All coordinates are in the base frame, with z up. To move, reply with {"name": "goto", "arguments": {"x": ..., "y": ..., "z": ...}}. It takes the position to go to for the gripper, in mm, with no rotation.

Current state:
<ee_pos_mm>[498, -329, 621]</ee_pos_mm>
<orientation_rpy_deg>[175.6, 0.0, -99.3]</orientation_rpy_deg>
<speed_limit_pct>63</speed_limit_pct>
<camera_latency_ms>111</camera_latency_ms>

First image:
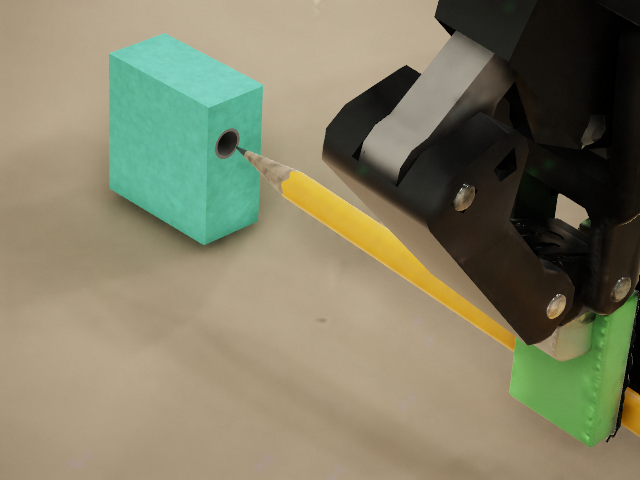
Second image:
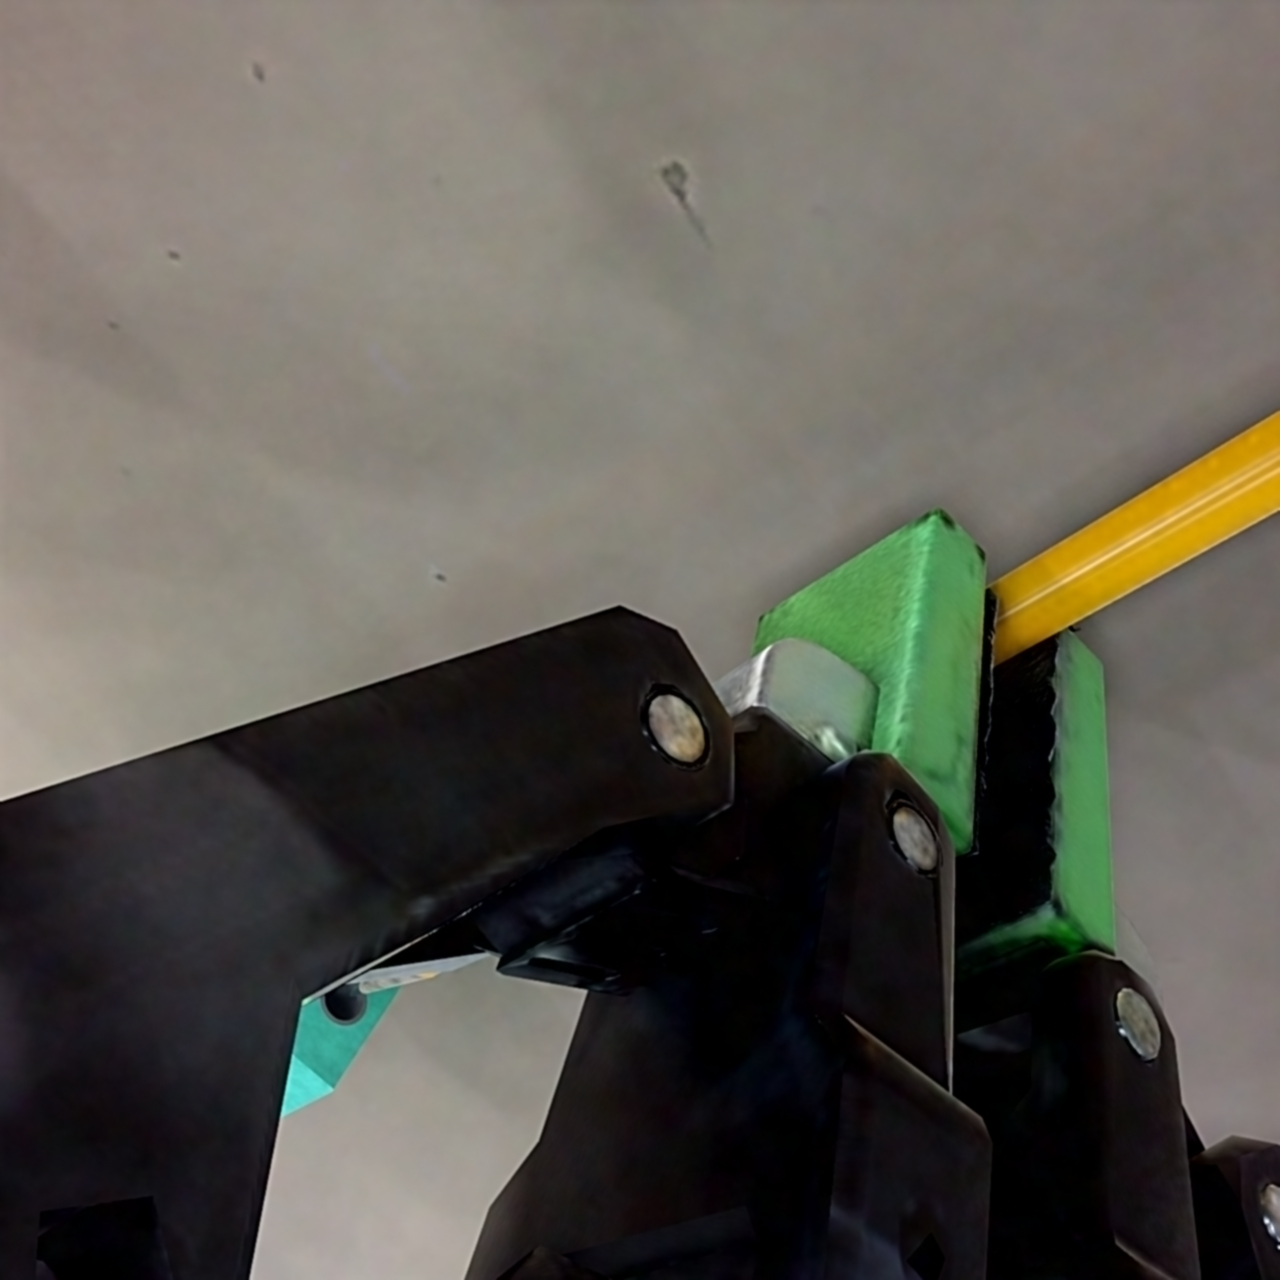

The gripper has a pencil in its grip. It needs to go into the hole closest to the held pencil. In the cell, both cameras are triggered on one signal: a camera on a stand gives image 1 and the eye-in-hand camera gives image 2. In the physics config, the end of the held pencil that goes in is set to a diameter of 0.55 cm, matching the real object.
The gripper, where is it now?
[498, -329, 621]
